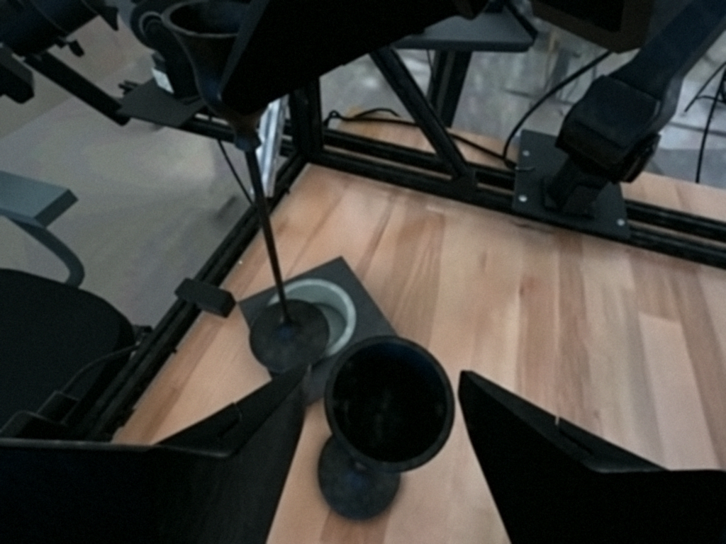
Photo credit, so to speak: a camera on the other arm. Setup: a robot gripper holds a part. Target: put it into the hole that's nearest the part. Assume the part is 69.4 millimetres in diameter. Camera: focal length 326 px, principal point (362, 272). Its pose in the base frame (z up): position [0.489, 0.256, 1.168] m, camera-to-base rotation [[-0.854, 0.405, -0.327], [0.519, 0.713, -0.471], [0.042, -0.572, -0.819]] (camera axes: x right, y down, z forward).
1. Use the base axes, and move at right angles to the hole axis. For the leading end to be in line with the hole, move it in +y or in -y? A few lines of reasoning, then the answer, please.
Move right ≈ 20.4 mm, along [-0.98, 0.21, 0.00]
Move away from the camera ≈ 13.9 mm, along [-0.21, -0.98, 0.00]
y: 20.4 × 0.21 + 13.9 × -0.98 = -9.3 mm
Answer: -y
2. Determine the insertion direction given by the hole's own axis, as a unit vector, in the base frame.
[0.00, 0.00, -1.00]
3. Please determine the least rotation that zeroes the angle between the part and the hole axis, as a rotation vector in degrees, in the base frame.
[0, 3, 0]
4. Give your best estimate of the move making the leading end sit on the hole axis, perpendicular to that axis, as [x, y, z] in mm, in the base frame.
[-22.8, -9.4, 0.0]
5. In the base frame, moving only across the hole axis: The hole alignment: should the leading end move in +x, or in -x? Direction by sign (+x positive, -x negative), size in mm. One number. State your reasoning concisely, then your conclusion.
Move right ≈ 20.4 mm, along [-0.98, 0.21, 0.00]
Move away from the camera ≈ 13.9 mm, along [-0.21, -0.98, 0.00]
x: 20.4 × -0.98 + 13.9 × -0.21 = -22.9 mm
Answer: -22.9
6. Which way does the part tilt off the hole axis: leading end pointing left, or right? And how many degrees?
3 degrees left
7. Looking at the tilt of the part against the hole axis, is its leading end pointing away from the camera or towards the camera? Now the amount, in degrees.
0 degrees
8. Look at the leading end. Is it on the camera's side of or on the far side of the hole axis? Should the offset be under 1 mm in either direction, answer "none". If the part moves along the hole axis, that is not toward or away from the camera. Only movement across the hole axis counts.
camera's side
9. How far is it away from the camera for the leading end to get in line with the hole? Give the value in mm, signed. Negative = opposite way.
13.9
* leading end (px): (290, 334)
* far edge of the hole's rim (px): (300, 285)
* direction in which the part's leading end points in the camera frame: [-0.08, 0.59, 0.80]
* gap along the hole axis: 4.5 mm
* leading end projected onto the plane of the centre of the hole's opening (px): (291, 336)
